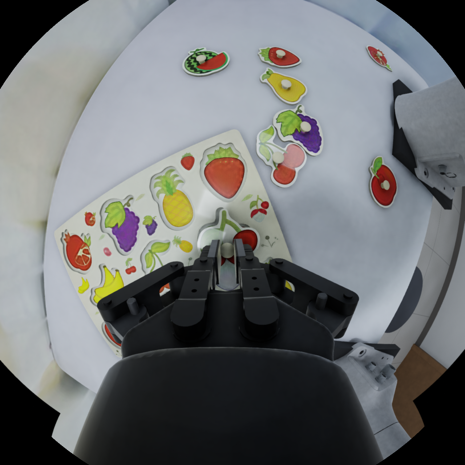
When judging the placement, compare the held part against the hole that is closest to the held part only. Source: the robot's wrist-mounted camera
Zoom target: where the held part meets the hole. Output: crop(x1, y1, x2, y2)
crop(150, 160, 310, 320)
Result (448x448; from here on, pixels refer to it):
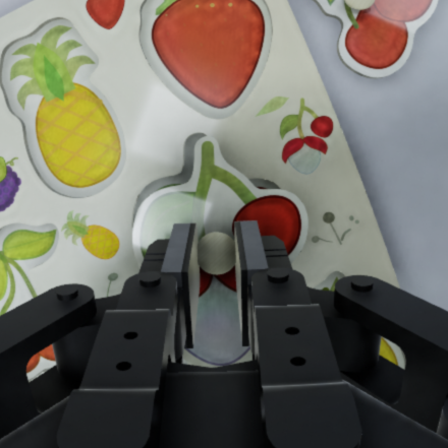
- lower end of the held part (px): (212, 258)
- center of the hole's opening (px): (203, 241)
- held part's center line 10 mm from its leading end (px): (212, 262)
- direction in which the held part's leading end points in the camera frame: [-0.01, -0.02, 1.00]
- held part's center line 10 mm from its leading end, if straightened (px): (212, 265)
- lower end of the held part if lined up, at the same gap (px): (200, 256)
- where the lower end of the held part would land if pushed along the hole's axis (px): (214, 243)
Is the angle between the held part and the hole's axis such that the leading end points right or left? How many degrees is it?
0°
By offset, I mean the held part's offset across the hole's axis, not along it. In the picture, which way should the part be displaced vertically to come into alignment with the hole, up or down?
Up
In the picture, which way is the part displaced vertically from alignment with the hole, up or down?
Down
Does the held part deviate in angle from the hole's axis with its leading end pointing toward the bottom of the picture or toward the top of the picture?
down
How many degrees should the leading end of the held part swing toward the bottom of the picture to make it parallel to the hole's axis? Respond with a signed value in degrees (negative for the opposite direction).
-5
